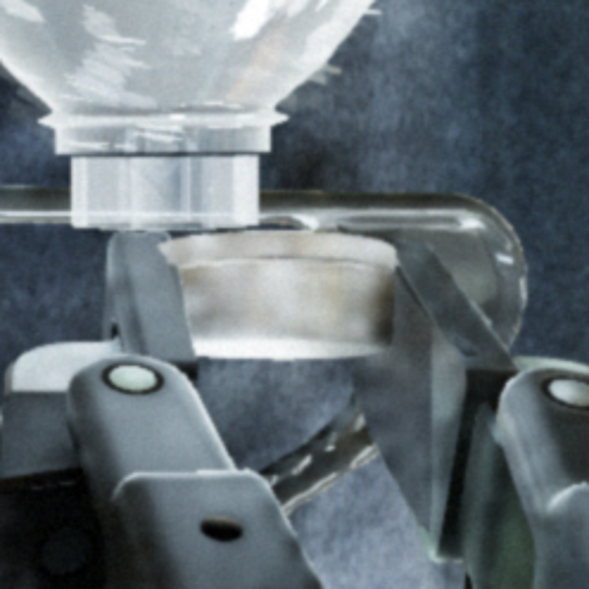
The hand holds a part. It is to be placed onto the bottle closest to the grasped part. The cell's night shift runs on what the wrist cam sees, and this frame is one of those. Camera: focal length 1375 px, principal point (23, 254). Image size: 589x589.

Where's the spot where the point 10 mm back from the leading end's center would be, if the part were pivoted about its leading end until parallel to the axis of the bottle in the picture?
(271, 333)
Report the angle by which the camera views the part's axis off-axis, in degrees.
81.0°
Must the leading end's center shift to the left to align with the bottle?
yes
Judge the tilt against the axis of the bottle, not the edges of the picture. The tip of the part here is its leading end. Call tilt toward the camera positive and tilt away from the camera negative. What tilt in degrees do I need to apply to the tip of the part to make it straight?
+13.1°
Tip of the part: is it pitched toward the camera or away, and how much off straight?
Away, 13.1°
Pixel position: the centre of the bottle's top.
(162, 224)
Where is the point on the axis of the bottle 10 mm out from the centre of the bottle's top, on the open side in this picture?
(162, 306)
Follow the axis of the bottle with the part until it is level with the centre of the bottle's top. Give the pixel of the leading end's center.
(271, 224)
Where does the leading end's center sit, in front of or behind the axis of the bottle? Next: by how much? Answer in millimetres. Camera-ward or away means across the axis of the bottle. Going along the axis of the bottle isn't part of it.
Unclear from this view: somewhere between 7.0 mm in front and 12.0 mm behind. A closer look or another angle would help.
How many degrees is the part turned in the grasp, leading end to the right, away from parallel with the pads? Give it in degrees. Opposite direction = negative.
-0.7
